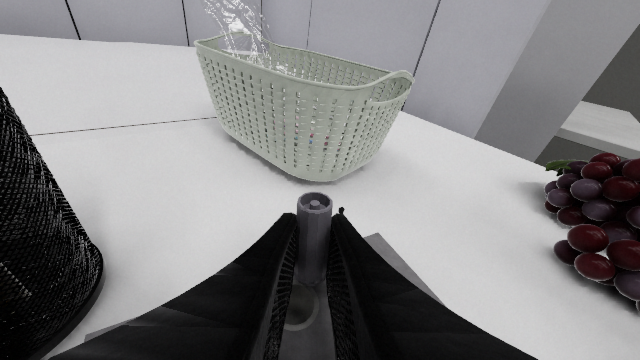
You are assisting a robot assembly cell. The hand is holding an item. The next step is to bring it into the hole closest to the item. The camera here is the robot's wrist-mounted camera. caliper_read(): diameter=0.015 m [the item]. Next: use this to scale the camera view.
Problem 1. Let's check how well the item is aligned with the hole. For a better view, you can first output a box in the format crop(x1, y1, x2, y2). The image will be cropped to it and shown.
crop(210, 160, 410, 360)
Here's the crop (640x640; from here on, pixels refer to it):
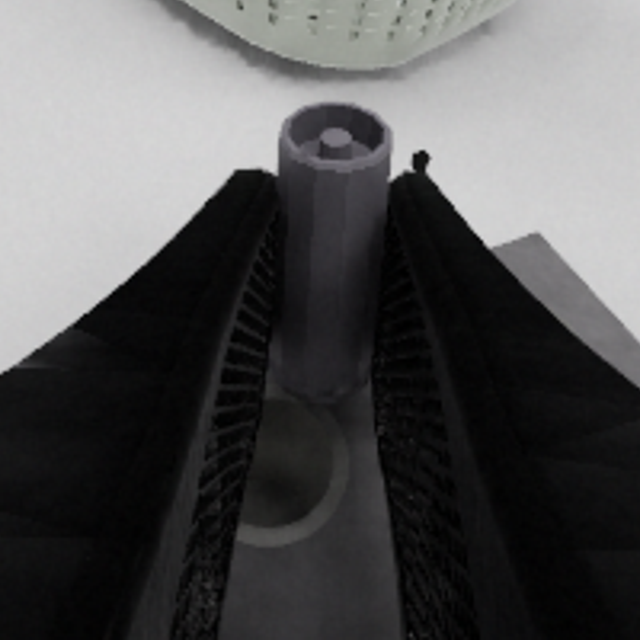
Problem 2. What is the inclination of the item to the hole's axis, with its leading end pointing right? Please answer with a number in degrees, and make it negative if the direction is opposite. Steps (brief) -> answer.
Leading end at (321, 354)
30 mm back along its center line: (333, 177)
If it were straight, that would be at (356, 190)
The difference has a component of 24.7 px left
At about 8.92 px/mm, that's 24.7 / 8.92 = 2.8 mm
Its top leans asin(2.8 / 30) = 5° that way, so its leading end points right
Answer: 5
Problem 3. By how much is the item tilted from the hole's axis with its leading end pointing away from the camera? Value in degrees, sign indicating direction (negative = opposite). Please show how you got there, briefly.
Leading end at (321, 354)
30 mm back along its center line: (333, 177)
If it were straight, that would be at (356, 190)
The difference has a component of 9.5 px farther from the camera
At about 6.1 px/mm, that's 9.5 / 6.1 = 1.6 mm
Its top leans asin(1.6 / 30) = 3° that way, so its leading end points closer to the camera
Answer: -3
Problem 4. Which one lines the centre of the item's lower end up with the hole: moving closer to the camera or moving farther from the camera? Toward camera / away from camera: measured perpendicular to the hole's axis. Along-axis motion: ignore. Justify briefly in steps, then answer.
Leading end at (321, 354), hole at (269, 458)
Gap along the axis ≈ 9.5 mm
Pushed straight in, it lands at (313, 394)
Its miss has a component of 70.5 px farther from the camera
Scale that way ≈ 7.14 px/mm
Offset = 70.5 / 7.14 = 9.9 mm
Answer: Closer
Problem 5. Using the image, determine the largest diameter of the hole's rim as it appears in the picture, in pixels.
130 px
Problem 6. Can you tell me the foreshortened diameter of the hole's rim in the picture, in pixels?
128 px
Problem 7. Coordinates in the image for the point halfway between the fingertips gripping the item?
(327, 233)
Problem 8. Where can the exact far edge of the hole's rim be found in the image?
(282, 399)
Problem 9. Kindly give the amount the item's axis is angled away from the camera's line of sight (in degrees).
38 deg
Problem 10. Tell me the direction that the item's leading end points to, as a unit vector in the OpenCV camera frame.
[-0.06, 0.86, 0.50]
